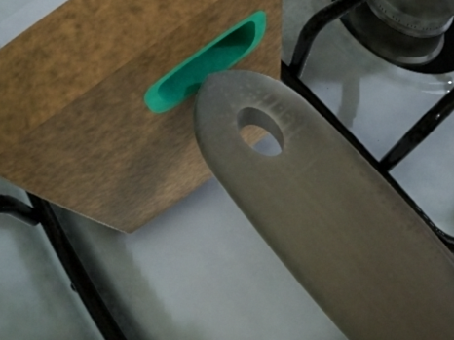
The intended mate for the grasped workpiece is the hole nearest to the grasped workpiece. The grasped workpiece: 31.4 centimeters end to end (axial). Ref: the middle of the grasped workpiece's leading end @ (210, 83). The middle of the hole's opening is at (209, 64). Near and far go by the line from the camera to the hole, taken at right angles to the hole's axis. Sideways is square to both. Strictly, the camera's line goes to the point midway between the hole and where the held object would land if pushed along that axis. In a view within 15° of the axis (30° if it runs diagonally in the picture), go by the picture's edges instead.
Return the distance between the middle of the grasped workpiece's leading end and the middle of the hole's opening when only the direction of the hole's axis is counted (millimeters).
1 mm
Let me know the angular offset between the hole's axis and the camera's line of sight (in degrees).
62°
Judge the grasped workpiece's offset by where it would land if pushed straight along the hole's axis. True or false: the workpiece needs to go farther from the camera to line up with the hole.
False
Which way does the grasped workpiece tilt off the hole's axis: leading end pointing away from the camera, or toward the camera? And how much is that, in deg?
away, 1°
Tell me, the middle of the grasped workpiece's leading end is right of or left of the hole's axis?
left
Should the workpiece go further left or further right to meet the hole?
right
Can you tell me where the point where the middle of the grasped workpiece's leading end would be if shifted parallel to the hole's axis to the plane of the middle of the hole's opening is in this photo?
(207, 79)
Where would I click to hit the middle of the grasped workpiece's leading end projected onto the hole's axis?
(213, 68)
